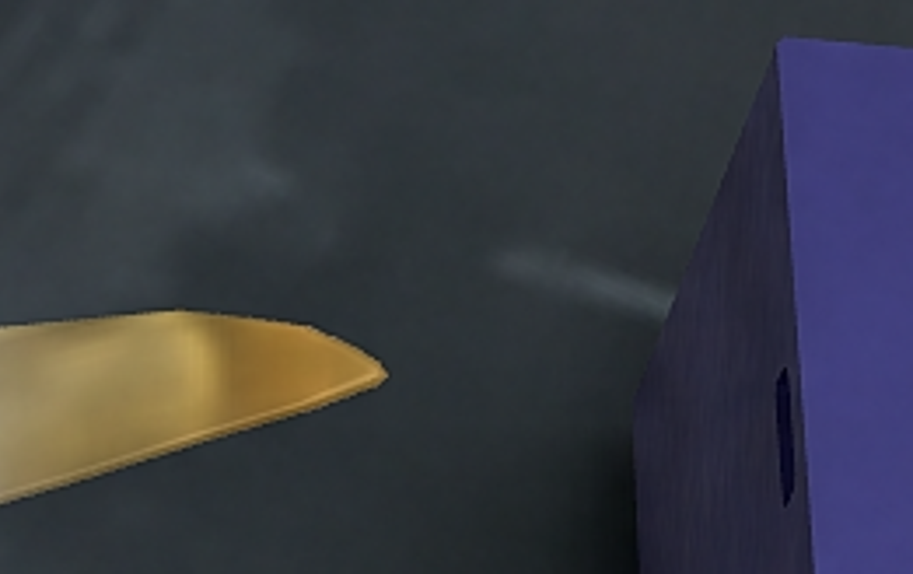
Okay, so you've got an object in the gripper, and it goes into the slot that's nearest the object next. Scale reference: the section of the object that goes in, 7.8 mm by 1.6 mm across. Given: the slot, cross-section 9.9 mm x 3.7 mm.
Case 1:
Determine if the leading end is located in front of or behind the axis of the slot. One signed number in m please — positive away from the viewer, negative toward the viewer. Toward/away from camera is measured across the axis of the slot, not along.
-0.0082
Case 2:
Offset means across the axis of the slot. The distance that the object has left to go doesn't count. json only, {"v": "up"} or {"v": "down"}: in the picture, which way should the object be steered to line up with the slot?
{"v": "down"}
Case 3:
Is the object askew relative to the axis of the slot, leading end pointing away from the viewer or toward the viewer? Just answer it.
toward
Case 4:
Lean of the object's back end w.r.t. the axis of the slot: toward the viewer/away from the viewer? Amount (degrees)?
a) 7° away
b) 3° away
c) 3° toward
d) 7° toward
a
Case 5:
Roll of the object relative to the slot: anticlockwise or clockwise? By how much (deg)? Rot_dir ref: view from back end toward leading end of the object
clockwise, 23°
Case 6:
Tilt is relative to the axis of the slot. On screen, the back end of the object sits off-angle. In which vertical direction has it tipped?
Down
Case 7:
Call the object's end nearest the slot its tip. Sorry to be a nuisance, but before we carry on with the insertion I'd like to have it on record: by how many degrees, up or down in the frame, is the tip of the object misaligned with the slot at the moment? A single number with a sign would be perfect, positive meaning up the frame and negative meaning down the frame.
+8°
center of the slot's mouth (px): (785, 434)
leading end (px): (387, 368)
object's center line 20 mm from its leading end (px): (67, 390)
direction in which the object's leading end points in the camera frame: [1.00, -0.07, 0.04]
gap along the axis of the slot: 0.0278 m
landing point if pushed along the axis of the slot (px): (818, 400)
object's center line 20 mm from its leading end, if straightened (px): (66, 344)
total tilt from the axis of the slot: 10°
